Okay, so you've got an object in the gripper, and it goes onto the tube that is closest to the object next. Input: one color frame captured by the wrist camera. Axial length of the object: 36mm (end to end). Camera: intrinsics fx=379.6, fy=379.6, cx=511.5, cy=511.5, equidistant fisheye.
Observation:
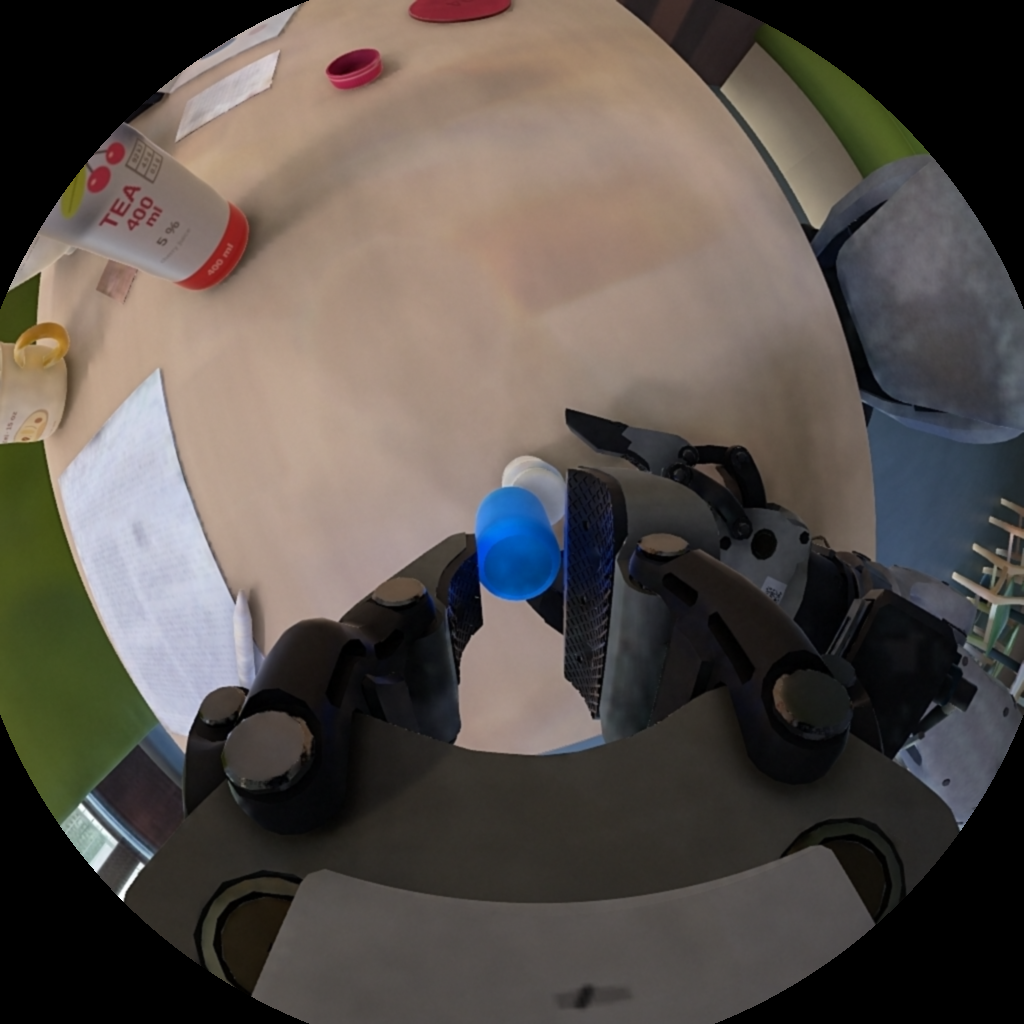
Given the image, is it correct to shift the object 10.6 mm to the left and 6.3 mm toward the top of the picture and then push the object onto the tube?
Not yet. That move goes the wrong way. Tilt the object's tail end 7° toward the top of the picture, pivoting on its leading end. Shift the object 10.6 mm to the right and 6.3 mm toward the top of the picture. Then push it straight on.

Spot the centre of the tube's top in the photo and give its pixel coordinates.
[539, 499]

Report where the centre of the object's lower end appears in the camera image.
[511, 520]

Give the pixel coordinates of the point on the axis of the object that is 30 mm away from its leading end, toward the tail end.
[516, 556]

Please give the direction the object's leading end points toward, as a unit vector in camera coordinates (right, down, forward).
[-0.05, -0.32, 0.95]

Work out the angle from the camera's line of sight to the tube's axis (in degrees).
11°

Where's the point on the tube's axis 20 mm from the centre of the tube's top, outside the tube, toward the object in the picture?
[546, 510]

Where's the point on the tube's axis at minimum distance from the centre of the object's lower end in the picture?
[541, 502]

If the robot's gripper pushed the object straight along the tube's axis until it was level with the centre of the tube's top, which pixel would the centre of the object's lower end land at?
[510, 517]
